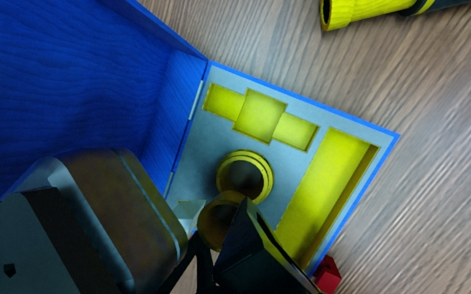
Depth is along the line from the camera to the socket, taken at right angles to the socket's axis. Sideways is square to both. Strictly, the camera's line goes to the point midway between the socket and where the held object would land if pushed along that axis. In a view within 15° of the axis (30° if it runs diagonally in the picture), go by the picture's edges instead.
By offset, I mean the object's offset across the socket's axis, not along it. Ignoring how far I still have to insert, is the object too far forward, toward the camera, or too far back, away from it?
It's too far back.
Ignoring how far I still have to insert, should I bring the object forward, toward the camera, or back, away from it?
I should bring it forward.
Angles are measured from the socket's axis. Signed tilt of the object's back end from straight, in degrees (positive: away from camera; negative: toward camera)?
-3°
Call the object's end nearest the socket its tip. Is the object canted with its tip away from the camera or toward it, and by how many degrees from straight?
Tip away from the camera, 3°
